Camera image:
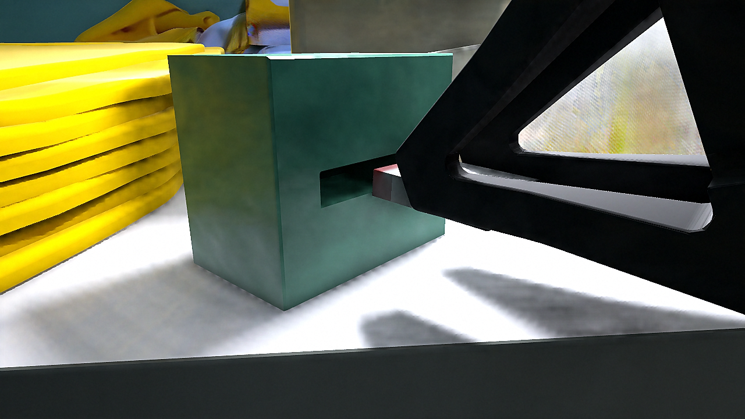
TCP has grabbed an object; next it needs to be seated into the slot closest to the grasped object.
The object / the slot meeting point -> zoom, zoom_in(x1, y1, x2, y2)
zoom_in(270, 0, 550, 280)
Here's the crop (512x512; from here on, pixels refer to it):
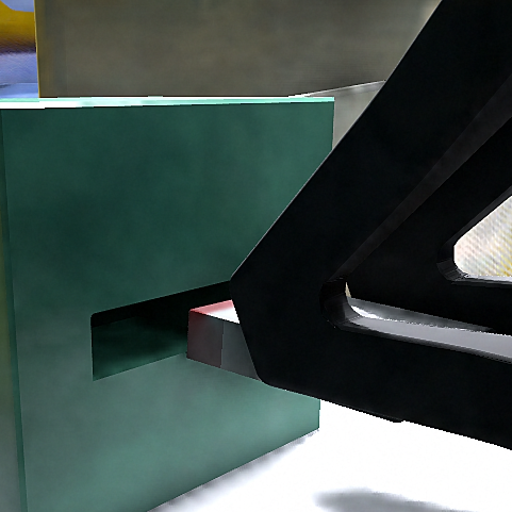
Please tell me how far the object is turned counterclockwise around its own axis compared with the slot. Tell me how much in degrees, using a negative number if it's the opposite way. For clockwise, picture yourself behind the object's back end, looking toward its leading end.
-1
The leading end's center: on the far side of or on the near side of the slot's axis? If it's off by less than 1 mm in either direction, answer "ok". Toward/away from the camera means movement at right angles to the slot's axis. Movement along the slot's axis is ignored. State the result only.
far side
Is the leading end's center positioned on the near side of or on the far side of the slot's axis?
far side
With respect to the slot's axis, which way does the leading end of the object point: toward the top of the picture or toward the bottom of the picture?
up
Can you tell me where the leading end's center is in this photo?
[243, 318]
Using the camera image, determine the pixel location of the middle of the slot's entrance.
[167, 326]
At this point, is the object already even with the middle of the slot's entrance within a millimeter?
yes
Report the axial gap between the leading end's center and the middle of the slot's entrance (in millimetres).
0.5 mm
